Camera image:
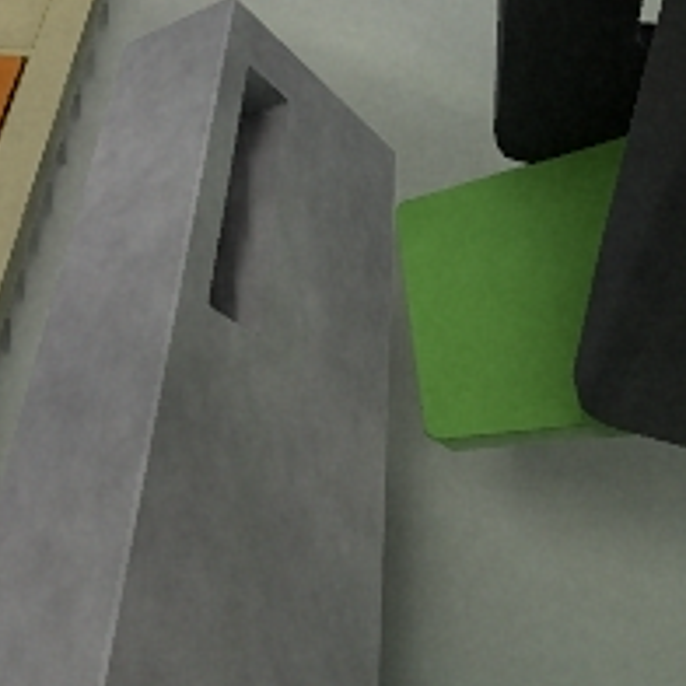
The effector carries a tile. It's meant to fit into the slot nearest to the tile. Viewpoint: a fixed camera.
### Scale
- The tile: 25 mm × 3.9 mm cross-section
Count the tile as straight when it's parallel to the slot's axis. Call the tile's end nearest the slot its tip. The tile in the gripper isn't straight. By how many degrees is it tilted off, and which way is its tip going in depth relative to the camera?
6°, tip toward the camera
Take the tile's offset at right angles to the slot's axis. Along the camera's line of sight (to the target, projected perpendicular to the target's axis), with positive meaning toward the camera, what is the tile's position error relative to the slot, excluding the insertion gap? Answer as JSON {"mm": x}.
{"mm": -7}
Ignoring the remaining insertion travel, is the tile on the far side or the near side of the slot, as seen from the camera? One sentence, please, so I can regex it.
It is on the far side.
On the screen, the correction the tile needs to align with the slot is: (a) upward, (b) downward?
(a) upward
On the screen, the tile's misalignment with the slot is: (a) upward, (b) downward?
(b) downward
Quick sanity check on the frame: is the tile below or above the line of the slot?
Below
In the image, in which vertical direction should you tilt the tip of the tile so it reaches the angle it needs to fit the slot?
Up
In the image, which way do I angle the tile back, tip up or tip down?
Tip up
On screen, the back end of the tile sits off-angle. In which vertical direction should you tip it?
Down
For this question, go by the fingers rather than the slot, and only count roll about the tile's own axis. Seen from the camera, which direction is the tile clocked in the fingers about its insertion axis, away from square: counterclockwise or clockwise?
counterclockwise
